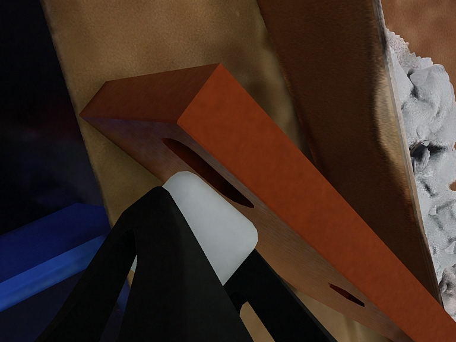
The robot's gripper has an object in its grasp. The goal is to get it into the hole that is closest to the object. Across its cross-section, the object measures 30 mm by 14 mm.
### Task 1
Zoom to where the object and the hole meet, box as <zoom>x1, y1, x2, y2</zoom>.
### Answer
<zoom>110, 40, 360, 290</zoom>
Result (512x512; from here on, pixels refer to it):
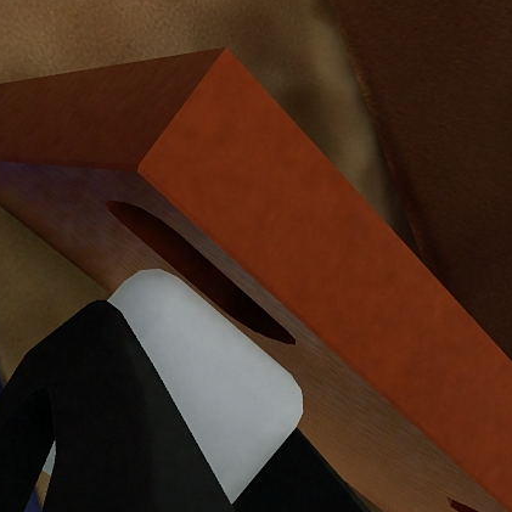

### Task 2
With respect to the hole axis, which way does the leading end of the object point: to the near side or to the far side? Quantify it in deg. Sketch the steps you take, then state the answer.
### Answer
Leading end at (234, 325)
10 mm back along its center line: (185, 382)
If it were straight, that would be at (192, 387)
The difference has a component of 1.2 px to the far side
At about 0.74 px/mm, that's 1.2 / 0.74 = 1.6 mm
Its back end leans asin(1.6 / 10) = 9° that way, so its leading end points to the near side
Answer: Near side, 9 degrees

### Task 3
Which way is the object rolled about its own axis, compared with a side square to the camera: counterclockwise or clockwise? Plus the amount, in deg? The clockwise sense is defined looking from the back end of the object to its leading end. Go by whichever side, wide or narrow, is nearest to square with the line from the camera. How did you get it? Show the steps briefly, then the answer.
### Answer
Across its leading end, its midline runs from (160, 262) to (304, 386)
Square to the camera, that would run from (159, 262) to (309, 390)
So it's rolled about 16° clockwise
Answer: Clockwise, 16 degrees

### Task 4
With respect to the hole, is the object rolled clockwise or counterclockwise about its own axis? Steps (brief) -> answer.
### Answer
Across its leading end, its midline runs from (160, 262) to (304, 386)
Matched to the hole, that would run from (167, 267) to (293, 377)
So it's rolled about 17° counterclockwise
Answer: Counterclockwise

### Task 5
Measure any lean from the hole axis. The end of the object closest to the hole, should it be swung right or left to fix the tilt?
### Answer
It should be swung left.

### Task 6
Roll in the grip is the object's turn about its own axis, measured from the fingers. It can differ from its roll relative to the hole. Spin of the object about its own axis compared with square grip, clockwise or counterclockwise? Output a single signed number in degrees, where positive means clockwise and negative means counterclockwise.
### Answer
-16

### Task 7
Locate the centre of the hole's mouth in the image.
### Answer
(203, 275)

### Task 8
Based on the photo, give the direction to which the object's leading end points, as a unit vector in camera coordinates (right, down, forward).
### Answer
[0.65, -0.76, 0.08]

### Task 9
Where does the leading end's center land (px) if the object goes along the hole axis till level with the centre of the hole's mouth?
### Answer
(247, 305)
